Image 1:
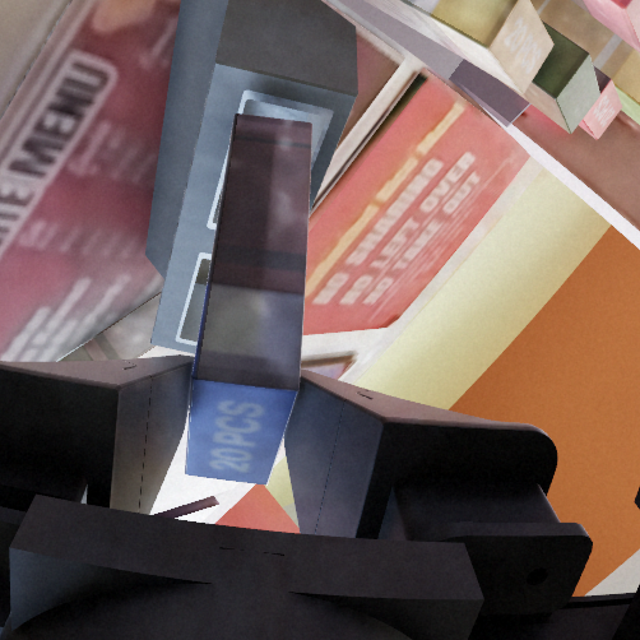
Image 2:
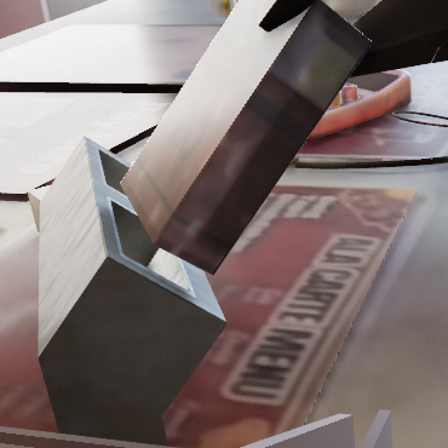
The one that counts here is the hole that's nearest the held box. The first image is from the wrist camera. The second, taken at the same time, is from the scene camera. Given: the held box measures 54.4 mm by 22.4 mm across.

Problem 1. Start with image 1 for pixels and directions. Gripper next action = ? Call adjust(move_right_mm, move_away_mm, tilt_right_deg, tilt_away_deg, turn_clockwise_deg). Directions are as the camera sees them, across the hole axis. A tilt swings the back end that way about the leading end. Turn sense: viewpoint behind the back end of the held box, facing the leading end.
adjust(0.1, 3.3, -1, 0, 7)

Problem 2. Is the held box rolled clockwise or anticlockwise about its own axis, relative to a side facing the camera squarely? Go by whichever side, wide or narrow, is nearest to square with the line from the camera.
clockwise

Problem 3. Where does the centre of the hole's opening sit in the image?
x=265, y=174

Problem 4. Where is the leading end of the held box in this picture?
x=263, y=184

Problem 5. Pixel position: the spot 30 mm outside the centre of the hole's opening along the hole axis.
x=256, y=246

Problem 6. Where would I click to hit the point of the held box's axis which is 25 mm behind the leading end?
x=257, y=247

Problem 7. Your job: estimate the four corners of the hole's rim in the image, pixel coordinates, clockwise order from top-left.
x=246, y=98, x=327, y=117, x=280, y=238, x=211, y=223

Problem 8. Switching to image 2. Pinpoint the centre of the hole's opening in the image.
x=148, y=242

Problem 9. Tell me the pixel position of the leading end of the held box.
x=164, y=227

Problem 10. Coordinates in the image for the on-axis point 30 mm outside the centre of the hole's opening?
x=198, y=168

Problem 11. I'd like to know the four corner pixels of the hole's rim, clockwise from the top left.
x=110, y=199, x=168, y=233, x=191, y=292, x=123, y=254

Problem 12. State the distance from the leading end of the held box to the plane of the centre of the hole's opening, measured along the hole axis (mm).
8.0

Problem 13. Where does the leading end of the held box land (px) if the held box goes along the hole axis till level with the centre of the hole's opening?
x=150, y=247

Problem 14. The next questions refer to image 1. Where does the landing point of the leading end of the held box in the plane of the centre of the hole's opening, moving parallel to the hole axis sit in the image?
x=265, y=166
